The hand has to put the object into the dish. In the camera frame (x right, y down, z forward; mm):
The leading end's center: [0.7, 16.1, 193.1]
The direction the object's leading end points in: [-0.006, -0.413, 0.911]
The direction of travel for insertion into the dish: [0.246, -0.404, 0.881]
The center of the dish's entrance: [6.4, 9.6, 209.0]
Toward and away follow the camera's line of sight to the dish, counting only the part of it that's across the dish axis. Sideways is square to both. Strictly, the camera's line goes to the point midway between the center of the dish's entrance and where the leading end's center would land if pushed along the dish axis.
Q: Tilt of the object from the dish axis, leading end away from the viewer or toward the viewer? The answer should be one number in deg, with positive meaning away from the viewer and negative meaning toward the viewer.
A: 6

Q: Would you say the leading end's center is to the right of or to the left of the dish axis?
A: Left

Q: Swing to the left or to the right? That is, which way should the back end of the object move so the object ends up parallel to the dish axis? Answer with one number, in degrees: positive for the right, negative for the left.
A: -13
